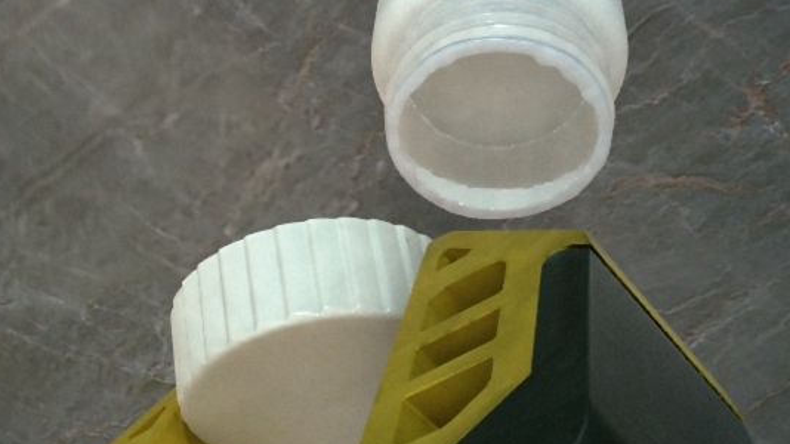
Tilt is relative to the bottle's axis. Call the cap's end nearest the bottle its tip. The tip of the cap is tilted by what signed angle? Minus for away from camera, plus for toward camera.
+12°
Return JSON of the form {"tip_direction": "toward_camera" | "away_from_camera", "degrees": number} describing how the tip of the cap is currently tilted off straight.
{"tip_direction": "toward_camera", "degrees": 12}
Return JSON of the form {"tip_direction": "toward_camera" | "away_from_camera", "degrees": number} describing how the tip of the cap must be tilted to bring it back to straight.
{"tip_direction": "away_from_camera", "degrees": 12}
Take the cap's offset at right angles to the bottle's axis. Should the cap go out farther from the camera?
No
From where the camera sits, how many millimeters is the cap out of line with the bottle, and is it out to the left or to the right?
24.9 mm, to the left
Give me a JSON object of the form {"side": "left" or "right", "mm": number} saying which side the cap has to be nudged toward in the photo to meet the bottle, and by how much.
{"side": "right", "mm": 24.9}
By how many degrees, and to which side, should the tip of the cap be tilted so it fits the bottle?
15° to the right
